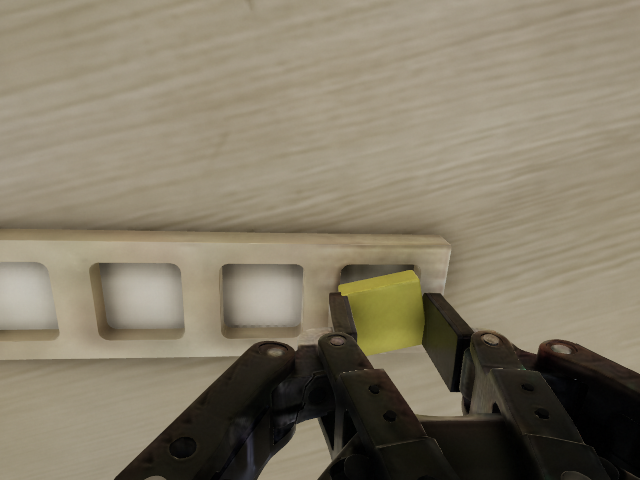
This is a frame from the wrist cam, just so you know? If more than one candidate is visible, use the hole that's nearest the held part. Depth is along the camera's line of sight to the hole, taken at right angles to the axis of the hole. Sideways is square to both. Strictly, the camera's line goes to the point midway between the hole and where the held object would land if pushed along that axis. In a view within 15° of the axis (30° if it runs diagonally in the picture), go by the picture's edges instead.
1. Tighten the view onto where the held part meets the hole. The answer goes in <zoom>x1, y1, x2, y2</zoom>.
<zoom>300, 200, 470, 370</zoom>
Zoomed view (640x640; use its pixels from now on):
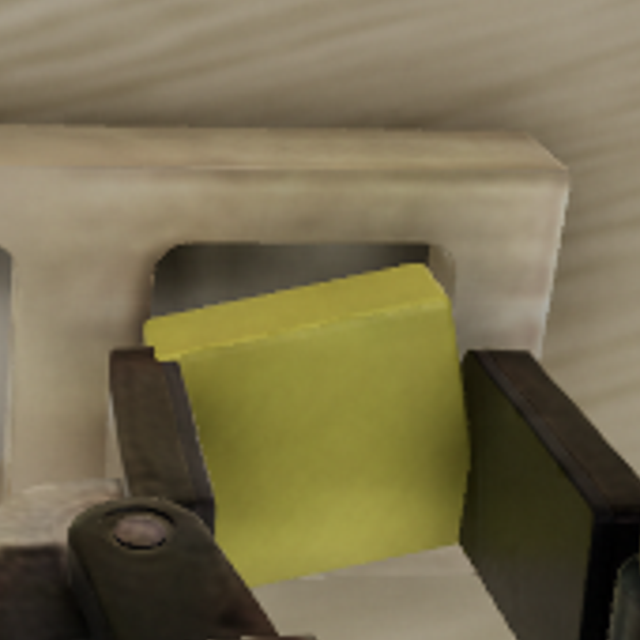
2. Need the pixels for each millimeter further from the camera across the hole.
7.4
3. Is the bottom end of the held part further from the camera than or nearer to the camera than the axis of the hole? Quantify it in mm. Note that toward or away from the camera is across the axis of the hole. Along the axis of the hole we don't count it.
nearer, 1.6 mm
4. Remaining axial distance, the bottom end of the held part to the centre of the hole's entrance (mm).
7.6 mm
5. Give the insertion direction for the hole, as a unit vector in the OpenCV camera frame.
[-0.10, -0.34, 0.94]
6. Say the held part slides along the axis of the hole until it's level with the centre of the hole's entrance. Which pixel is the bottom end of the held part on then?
(286, 374)
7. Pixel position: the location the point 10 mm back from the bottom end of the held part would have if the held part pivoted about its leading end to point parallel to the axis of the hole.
(324, 453)
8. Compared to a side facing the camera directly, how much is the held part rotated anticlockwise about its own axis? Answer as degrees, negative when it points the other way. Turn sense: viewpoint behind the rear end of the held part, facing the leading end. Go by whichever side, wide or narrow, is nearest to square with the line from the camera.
-12
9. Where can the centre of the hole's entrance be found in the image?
(294, 384)
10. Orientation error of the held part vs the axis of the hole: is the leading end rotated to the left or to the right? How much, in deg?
right, 1°
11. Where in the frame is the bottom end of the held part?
(302, 406)
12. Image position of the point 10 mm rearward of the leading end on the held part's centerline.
(321, 449)
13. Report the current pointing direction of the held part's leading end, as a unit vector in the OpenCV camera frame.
[-0.06, -0.30, 0.95]
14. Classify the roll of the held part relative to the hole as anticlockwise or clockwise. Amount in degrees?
anticlockwise, 14°
